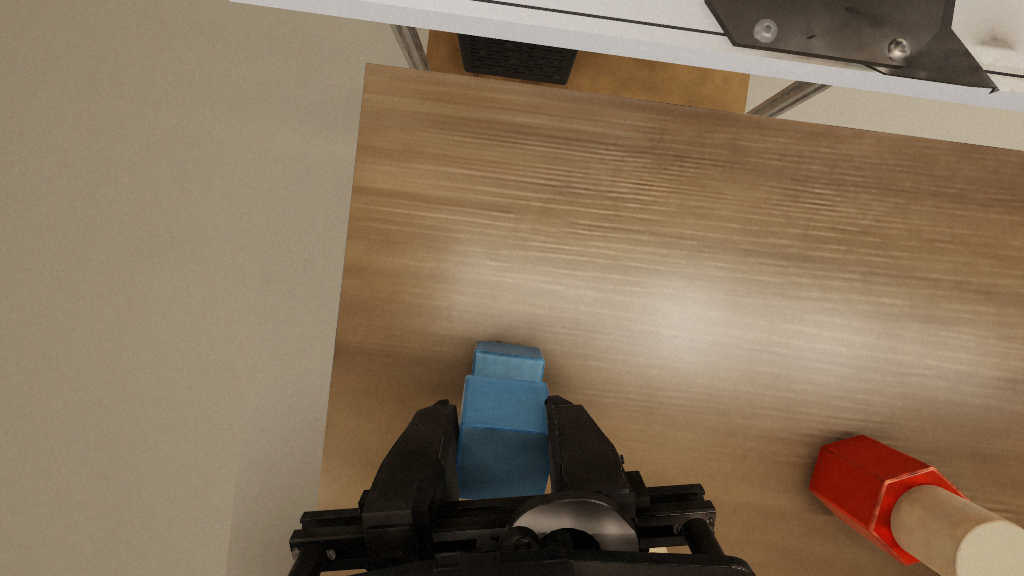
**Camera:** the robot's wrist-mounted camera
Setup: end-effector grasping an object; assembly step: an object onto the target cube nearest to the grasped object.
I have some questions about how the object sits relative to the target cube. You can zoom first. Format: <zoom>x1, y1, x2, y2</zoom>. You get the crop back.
<zoom>430, 320, 600, 490</zoom>
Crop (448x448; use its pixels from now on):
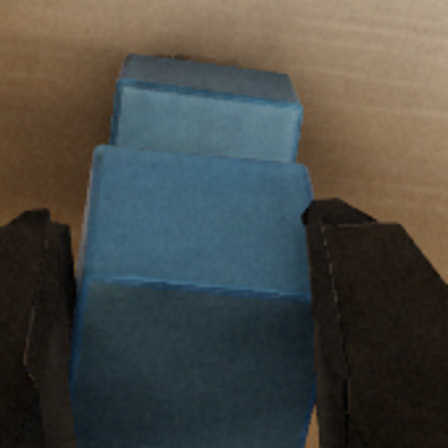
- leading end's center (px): [188, 239]
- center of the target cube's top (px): [199, 186]
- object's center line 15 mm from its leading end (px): [189, 311]
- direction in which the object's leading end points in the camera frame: [-0.03, -0.37, 0.93]
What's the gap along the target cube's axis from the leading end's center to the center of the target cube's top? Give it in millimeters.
Unclear when looking along the axis: roughly 21 to 43 mm. A side view would settle it.
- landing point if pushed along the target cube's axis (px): [189, 184]
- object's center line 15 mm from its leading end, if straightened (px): [187, 274]
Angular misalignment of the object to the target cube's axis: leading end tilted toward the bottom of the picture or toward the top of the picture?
up
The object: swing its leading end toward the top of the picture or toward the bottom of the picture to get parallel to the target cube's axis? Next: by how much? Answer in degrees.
19 degrees down
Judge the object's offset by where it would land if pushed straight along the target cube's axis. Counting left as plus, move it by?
-1.6 mm
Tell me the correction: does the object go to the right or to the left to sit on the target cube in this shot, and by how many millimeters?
To the right, 1.6 millimeters
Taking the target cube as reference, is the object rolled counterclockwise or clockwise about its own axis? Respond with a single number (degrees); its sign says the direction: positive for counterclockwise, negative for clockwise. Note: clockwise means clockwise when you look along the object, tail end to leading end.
-1
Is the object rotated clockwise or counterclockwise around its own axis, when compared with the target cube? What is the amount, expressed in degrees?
1 degree clockwise
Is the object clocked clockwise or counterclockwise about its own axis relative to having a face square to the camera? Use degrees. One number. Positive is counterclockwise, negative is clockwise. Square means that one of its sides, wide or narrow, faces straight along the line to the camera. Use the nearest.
-9
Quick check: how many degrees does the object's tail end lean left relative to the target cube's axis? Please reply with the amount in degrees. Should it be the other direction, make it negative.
-1
